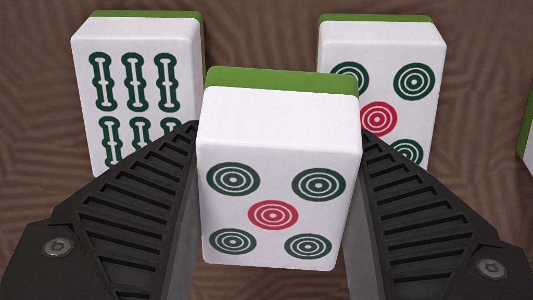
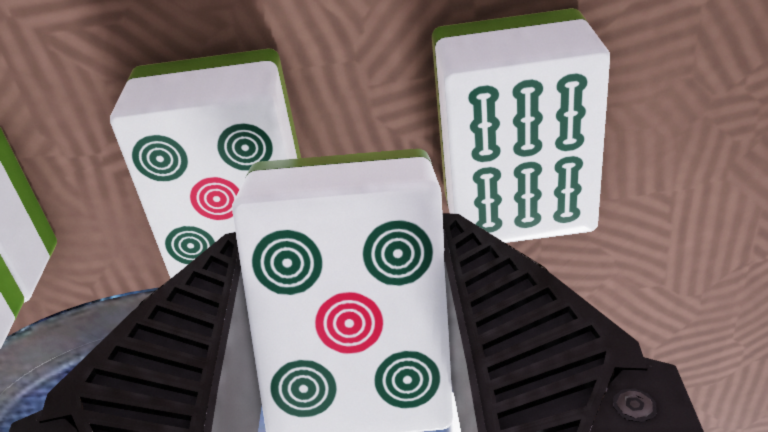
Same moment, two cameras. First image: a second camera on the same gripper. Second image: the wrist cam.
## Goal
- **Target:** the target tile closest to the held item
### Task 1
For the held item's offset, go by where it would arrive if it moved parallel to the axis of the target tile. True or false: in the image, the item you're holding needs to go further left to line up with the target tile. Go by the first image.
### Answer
False
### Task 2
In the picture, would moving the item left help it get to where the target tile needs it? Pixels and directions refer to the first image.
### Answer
No
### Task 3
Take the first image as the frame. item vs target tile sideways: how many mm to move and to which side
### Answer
28.5 mm, right
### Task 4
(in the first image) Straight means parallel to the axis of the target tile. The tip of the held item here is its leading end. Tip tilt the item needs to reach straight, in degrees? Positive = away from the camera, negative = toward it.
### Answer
+17°
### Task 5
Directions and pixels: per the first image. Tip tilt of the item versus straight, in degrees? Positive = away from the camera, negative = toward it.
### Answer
-17°
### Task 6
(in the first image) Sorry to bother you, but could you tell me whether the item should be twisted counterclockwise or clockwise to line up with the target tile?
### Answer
Counterclockwise
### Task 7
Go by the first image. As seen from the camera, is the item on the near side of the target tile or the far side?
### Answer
near
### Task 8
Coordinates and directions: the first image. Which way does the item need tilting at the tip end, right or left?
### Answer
Left
